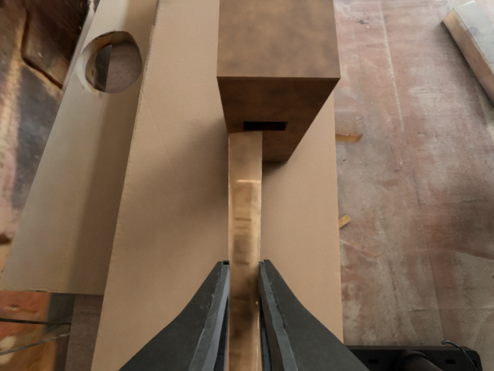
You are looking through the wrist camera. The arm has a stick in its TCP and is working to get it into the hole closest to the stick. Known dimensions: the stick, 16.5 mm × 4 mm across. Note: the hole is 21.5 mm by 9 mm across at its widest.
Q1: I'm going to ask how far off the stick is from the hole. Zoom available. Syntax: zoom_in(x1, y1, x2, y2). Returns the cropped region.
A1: zoom_in(120, 80, 290, 250)
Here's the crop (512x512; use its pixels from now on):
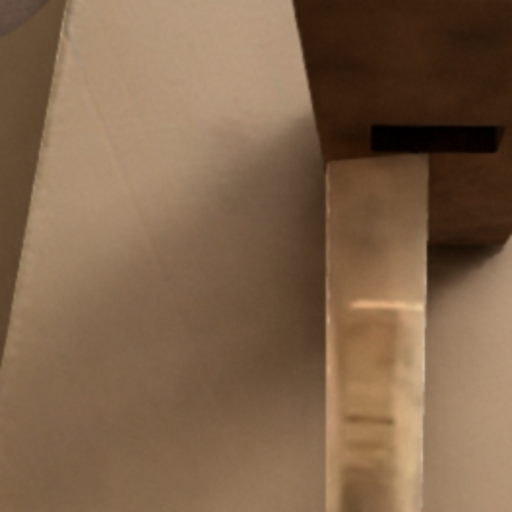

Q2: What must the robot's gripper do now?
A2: Swing the stick's back end 6° toward the camera, pivoting on its leading end. Shift the stick 9.1 mm right. Then push it straight in.

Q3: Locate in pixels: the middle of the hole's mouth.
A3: (435, 139)

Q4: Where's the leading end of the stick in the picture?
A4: (379, 156)

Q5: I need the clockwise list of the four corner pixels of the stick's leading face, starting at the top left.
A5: (329, 151), (429, 151), (427, 160), (331, 160)

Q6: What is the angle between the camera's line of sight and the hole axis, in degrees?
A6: 62

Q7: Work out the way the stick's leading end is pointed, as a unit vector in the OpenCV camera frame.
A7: [-0.01, -1.00, 0.10]

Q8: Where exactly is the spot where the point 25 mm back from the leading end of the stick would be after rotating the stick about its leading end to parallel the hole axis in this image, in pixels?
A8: (378, 305)
